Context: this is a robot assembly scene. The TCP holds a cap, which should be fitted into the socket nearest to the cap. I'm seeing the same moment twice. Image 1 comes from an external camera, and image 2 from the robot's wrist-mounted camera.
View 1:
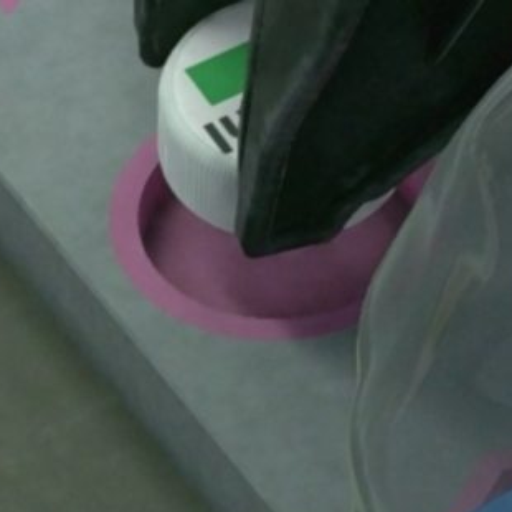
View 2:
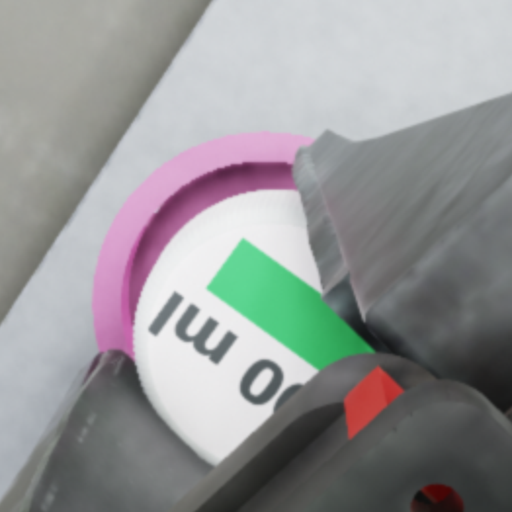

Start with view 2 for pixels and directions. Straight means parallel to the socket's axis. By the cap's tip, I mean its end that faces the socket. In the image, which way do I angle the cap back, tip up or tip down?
Tip down
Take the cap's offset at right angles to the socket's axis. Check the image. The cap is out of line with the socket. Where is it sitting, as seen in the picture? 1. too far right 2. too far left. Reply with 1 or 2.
1
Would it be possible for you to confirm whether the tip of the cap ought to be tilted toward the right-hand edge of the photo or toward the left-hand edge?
It ought to be tilted toward the left-hand edge.
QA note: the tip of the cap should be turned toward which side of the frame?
Left
